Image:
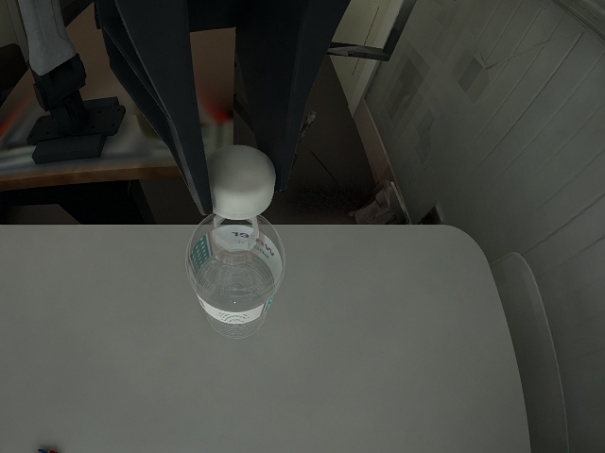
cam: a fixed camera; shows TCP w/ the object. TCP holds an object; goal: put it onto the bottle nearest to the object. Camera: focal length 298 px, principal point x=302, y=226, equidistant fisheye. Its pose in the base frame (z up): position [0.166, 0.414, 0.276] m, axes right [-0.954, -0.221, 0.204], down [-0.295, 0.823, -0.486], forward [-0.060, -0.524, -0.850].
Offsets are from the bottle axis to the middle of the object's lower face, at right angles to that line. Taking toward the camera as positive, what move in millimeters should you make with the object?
-3.4 mm
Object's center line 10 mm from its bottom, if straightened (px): x=238, y=173
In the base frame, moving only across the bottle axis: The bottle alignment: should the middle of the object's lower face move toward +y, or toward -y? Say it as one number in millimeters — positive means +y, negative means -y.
-3.1
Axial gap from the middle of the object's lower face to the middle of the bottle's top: 33.1 mm
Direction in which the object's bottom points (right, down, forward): [-0.22, 0.51, 0.83]
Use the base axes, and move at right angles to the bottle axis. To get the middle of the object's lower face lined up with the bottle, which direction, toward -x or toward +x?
+x
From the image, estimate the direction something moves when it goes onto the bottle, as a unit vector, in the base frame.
[0.00, 0.00, -1.00]
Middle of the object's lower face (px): x=237, y=189
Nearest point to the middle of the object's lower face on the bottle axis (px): x=236, y=182
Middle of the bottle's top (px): x=235, y=223
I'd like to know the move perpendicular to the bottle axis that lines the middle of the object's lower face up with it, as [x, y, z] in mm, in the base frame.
[1.5, -3.1, 0.0]
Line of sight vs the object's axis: 38°
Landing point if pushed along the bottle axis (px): x=236, y=229
